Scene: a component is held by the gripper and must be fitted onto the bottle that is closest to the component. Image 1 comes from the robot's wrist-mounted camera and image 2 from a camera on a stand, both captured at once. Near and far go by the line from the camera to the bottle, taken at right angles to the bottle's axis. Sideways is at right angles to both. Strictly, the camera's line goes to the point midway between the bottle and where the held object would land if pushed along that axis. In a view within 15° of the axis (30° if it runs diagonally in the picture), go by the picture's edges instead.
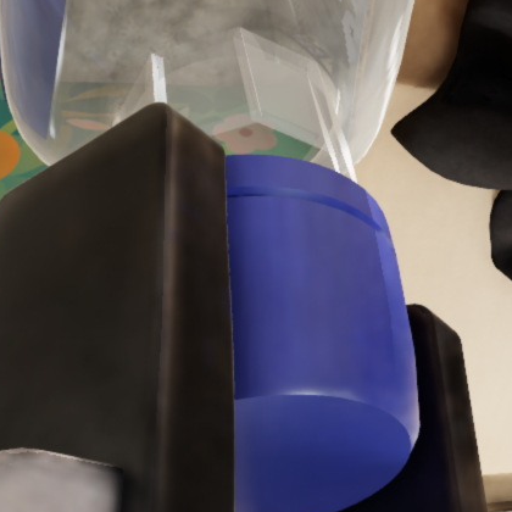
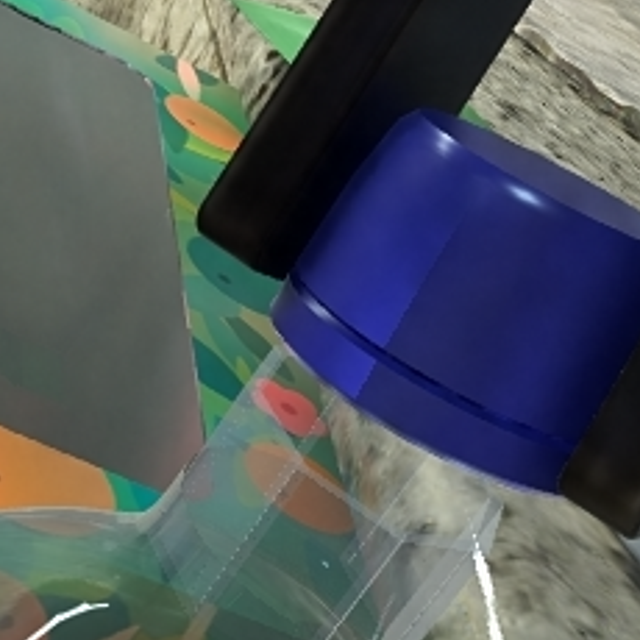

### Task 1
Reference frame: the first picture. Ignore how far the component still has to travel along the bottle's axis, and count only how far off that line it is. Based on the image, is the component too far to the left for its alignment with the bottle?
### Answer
Yes

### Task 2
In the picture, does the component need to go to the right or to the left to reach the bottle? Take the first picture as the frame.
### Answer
It needs to go to the right.

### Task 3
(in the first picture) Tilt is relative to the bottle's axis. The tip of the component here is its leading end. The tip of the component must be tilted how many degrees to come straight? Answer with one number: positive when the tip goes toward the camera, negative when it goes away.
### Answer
-11°
